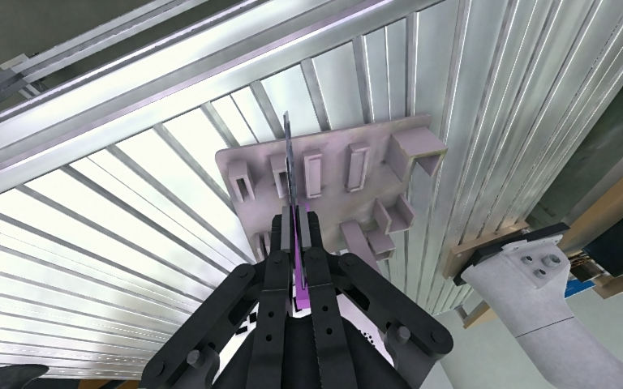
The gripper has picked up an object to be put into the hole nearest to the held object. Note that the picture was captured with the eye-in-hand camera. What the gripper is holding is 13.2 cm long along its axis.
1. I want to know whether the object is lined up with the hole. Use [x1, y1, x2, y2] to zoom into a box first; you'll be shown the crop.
[170, 150, 370, 350]
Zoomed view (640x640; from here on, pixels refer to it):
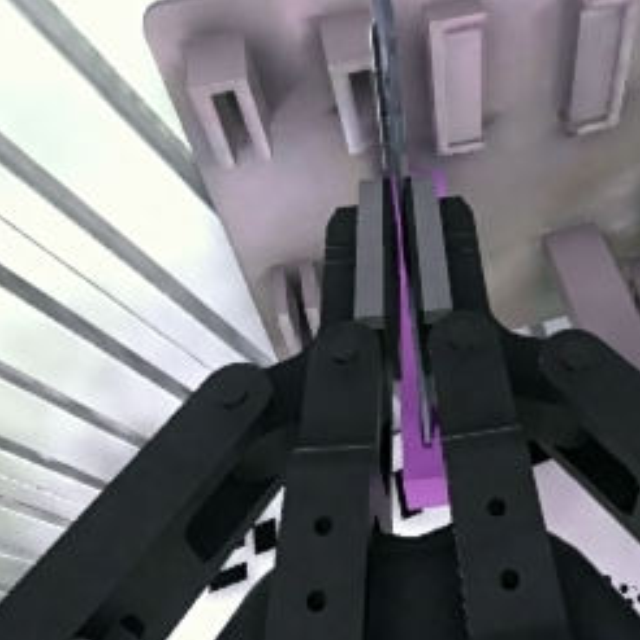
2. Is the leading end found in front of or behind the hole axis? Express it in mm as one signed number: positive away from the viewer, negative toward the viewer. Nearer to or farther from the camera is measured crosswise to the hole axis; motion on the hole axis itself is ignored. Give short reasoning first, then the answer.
Leading end at [427, 400], hole at [426, 391]
Gap along the axis ≈ 7.5 mm
Pushed straight in, it lands at [428, 412]
Its miss has a component of 21.4 px toward the viewer
Scale that way ≈ 3.46 px/mm
Offset = 21.4 / 3.46 = 6.2 mm
Answer: -6.2
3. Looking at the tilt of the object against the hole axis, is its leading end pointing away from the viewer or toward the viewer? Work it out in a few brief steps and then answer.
If it were straight, the object would be seen about 25° from end-on
It's seen about 47° from end-on
Its back end leans 47 - 25 = 22° away from the viewer, so its leading end points toward the viewer
Answer: Toward
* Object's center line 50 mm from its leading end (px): [410, 241]
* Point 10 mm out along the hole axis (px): [424, 375]
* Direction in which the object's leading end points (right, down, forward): [0.07, 0.91, 0.42]
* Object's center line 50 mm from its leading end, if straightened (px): [415, 301]
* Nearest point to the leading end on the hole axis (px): [424, 379]
